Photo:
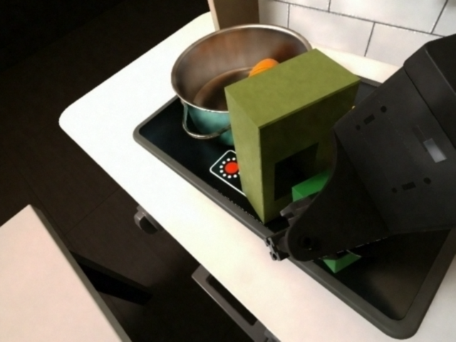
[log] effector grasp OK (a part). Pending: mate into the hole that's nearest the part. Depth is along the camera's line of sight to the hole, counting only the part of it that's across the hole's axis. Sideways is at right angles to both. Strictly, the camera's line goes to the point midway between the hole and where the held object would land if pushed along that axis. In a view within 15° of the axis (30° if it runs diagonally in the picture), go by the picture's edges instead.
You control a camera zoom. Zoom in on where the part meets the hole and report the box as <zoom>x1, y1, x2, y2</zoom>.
<zoom>220, 100, 380, 260</zoom>
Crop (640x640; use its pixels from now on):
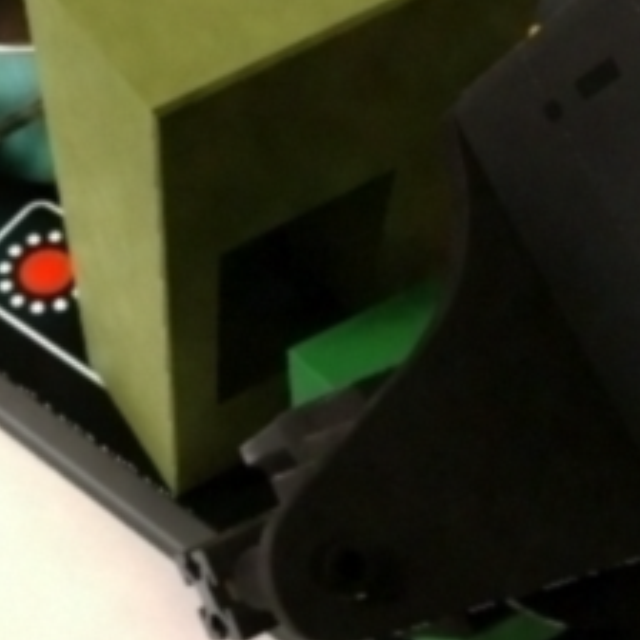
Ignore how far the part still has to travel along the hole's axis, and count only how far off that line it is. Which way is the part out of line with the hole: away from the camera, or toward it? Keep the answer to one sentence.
It is out of line away from the camera.
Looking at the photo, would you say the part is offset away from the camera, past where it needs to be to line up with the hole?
Yes
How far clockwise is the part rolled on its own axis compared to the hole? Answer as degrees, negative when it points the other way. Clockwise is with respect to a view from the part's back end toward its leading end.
3
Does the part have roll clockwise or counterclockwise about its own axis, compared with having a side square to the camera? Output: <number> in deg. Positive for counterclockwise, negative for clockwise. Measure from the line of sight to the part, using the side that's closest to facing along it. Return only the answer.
-30
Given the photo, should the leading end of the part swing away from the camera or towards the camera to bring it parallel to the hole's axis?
towards
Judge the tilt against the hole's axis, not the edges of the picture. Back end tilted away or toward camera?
toward
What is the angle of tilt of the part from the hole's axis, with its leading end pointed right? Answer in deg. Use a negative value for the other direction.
-7
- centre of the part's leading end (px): (362,403)
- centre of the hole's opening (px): (298,297)
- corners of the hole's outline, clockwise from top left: (219,255), (396,166), (361,330), (216,405)
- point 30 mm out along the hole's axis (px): (431,456)
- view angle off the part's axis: 57°
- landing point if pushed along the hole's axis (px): (316,347)
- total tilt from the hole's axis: 16°
